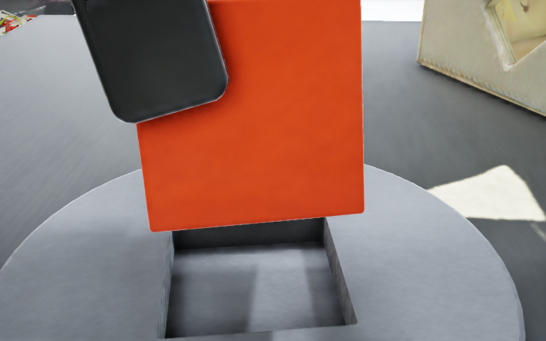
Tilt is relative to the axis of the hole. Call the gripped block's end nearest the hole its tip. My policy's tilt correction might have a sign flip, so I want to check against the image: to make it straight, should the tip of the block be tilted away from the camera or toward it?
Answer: The tip should be tilted away from the camera.
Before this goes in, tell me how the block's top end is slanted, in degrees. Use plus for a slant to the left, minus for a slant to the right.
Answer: +2°
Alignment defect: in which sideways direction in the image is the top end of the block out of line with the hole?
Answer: Left
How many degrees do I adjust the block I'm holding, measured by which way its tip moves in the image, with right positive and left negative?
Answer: -2°
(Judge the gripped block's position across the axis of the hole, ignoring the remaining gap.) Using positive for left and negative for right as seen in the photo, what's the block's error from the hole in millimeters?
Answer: -0.7 mm
